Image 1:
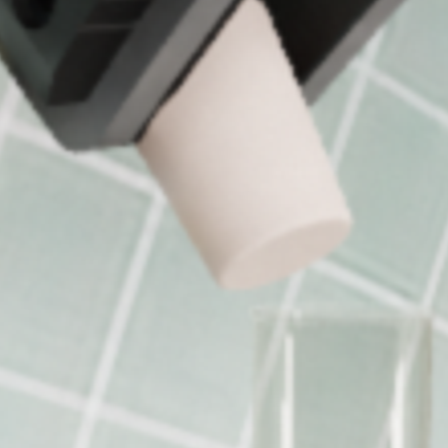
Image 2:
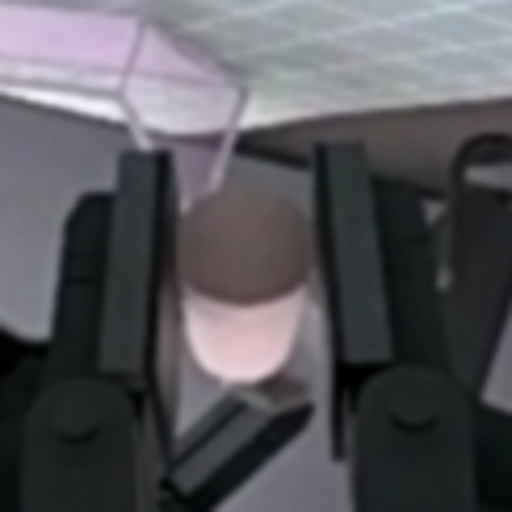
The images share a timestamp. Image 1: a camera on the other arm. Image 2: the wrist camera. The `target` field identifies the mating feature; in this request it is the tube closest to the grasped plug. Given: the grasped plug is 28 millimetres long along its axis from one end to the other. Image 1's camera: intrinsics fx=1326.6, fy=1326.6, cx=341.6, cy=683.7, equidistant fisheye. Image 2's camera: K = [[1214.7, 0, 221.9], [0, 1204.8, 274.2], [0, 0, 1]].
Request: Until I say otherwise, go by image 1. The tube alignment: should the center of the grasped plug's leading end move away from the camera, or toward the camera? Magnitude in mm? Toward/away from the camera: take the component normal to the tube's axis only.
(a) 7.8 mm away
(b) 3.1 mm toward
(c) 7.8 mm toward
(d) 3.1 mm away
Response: d
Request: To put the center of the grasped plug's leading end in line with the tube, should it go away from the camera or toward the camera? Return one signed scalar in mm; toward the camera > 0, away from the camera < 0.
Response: -3.1
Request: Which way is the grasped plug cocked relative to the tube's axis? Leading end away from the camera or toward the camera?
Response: toward
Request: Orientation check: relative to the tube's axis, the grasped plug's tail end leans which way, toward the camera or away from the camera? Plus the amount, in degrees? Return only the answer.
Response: away, 19 degrees
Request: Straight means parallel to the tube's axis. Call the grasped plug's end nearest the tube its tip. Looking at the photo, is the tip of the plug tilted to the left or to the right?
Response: To the right.
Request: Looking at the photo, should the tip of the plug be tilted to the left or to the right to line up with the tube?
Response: To the left.
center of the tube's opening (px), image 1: (342, 307)
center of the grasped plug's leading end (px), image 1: (286, 256)
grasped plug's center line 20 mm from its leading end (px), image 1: (208, 98)
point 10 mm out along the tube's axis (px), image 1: (344, 213)
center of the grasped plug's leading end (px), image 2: (241, 337)
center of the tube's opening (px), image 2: (276, 349)
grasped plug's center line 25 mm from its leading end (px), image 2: (244, 252)
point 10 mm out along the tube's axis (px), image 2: (285, 354)
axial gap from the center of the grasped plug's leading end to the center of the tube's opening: 5.5 mm
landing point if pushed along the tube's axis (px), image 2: (237, 335)
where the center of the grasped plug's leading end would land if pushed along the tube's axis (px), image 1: (285, 308)
